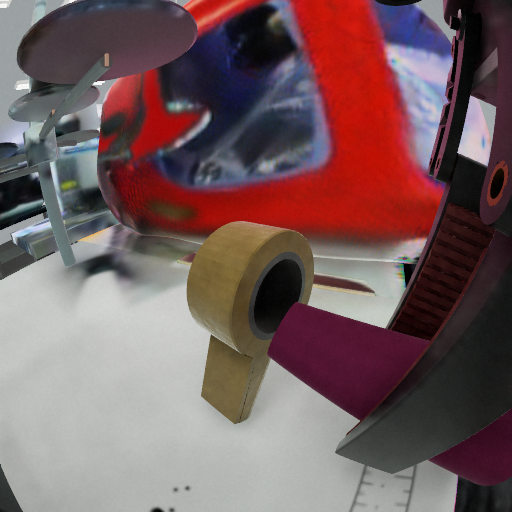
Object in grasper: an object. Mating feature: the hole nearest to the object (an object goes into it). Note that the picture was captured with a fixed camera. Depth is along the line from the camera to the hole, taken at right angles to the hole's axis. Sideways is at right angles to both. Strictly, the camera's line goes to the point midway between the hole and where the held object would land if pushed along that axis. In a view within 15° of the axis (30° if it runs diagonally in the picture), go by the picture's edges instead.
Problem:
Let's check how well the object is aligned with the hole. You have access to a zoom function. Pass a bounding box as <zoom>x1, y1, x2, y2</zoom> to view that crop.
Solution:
<zoom>170, 130, 480, 440</zoom>
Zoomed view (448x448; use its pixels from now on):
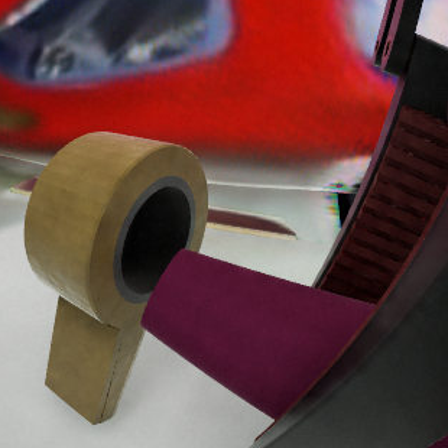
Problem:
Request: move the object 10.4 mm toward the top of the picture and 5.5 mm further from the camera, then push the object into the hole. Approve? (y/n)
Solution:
No. Swing the object's rear end 4° toward the top of the picture and 18° nearer to the camera, pivoting on its leading end. Then make that move, and push it straight in.
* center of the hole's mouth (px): (159, 241)
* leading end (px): (163, 288)
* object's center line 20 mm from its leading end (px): (238, 325)
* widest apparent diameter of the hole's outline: 113 px
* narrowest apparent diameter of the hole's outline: 59 px
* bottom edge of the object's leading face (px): (142, 327)
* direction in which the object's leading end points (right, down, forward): [-0.84, -0.38, 0.37]
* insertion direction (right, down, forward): [-0.74, -0.22, 0.64]
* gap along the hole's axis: 9.5 mm
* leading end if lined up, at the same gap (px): (189, 253)
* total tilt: 19°
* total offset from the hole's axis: 11.8 mm
